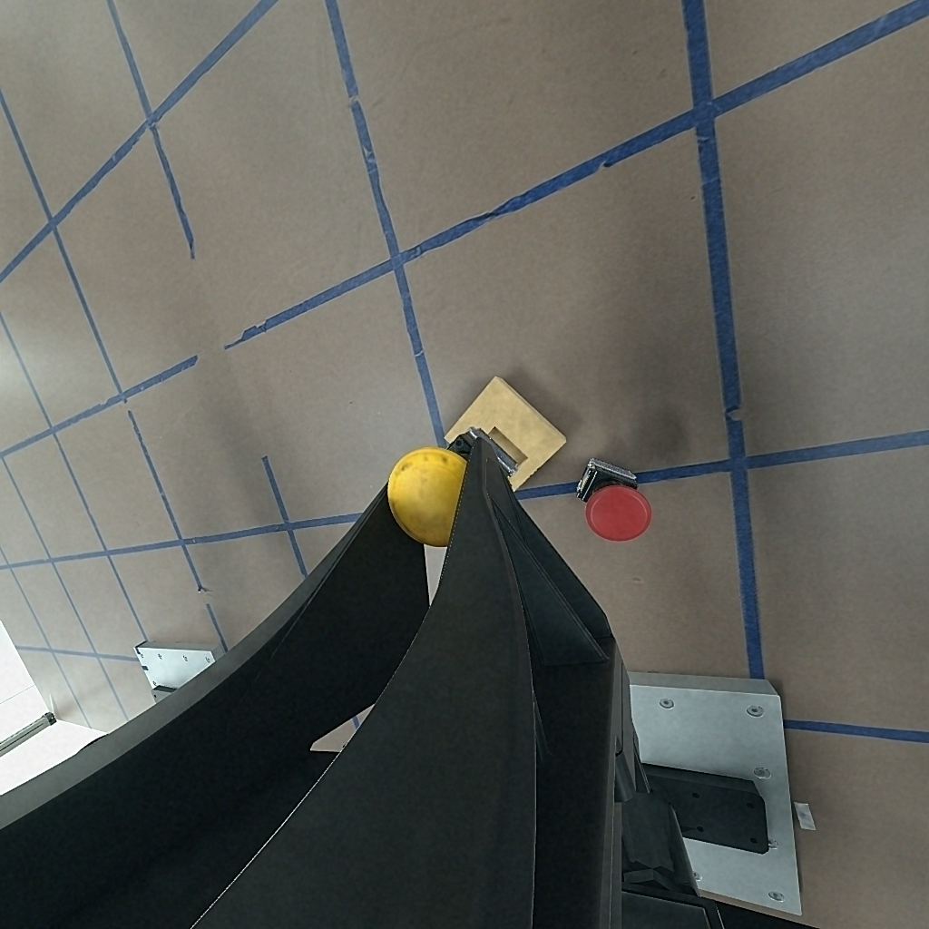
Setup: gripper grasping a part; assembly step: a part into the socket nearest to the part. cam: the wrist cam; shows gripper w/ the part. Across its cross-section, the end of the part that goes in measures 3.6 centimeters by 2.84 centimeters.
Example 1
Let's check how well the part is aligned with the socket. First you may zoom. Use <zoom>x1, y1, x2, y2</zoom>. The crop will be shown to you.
<zoom>400, 370, 600, 570</zoom>
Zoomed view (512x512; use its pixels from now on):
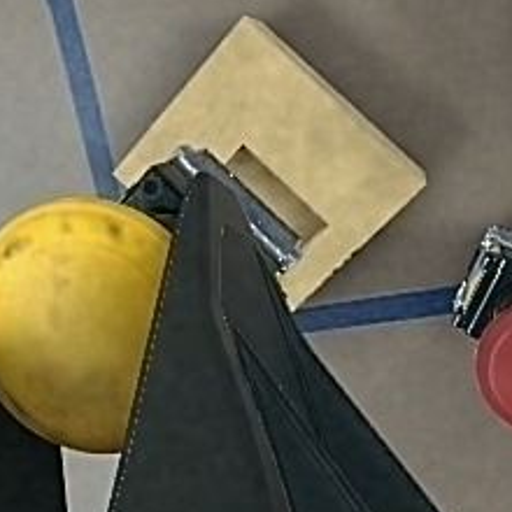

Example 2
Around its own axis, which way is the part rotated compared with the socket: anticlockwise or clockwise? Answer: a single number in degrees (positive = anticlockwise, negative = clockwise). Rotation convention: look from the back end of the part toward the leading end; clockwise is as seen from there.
0
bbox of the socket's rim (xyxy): [182, 143, 329, 289]
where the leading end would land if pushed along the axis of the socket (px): (267, 189)

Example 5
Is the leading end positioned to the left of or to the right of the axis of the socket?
right

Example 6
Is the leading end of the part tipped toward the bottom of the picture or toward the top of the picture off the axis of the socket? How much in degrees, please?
down, 1°

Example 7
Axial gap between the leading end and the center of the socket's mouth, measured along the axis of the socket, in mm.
Can't tell exactly from this far: about 57 to 83 mm. A closer look would help.
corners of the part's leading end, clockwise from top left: (201, 143), (307, 243), (226, 323), (128, 227)
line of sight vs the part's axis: 18°

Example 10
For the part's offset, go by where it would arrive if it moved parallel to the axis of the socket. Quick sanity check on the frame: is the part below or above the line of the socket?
Above

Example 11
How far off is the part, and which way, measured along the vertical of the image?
9.6 mm toward the top

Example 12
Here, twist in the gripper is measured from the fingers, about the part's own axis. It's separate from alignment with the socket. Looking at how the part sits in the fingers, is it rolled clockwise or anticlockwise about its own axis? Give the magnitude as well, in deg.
anticlockwise, 25°
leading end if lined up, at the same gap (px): (196, 272)
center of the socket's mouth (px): (253, 217)
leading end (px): (214, 235)
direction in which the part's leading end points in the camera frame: [0.31, -0.19, 0.93]
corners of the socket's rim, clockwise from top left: (242, 143), (329, 225), (264, 289), (182, 210)
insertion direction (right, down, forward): [0.30, -0.21, 0.93]
